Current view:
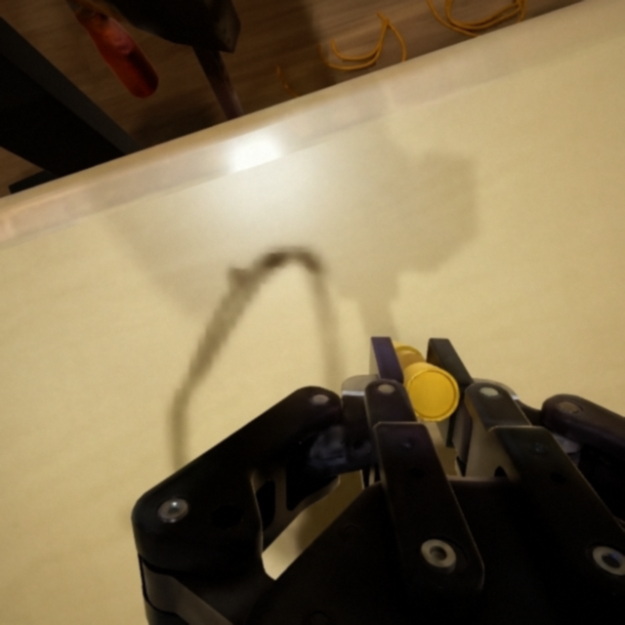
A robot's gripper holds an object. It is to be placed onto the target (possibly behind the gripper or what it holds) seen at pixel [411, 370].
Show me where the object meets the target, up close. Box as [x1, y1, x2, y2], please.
[370, 340, 470, 440]
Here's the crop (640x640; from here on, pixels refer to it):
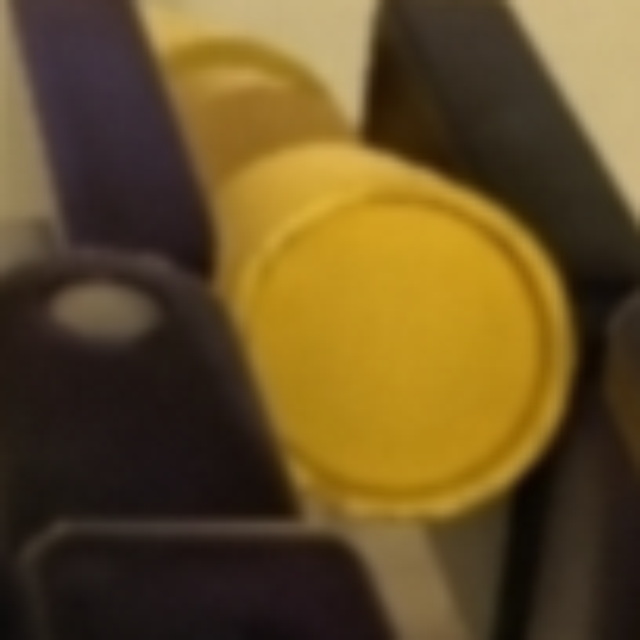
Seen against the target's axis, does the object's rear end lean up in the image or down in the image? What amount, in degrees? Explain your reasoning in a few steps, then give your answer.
Leading end at (328, 298)
10 mm back along its center line: (374, 331)
If it were straight, that would be at (374, 331)
The difference has a component of 0.5 px up in the image
At about 21.8 px/mm, that's 0.5 / 21.8 = 0.0 mm
Its rear end leans asin(0.0 / 10) = 0° that way
=> 0°
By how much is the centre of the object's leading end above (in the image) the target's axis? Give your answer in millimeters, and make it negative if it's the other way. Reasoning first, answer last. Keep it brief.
Leading end at (328, 298), target at (267, 193)
Gap along the axis ≈ 9.4 mm
Pushed straight on, it lands at (291, 271)
Its miss has a component of 77.6 px down in the image
Scale that way ≈ 18.99 px/mm
Offset = 77.6 / 18.99 = 4.1 mm
=> -4.1
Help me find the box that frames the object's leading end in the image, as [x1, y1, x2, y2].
[171, 143, 486, 453]
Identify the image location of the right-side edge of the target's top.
(379, 194)
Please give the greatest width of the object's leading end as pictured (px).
316 px
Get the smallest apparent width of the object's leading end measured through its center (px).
308 px
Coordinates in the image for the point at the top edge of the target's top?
(266, 83)
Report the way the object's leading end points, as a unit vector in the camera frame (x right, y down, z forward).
[0.04, 0.02, 1.00]
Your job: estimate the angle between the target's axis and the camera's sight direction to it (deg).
12°
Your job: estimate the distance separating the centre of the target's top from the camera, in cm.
15.6 cm
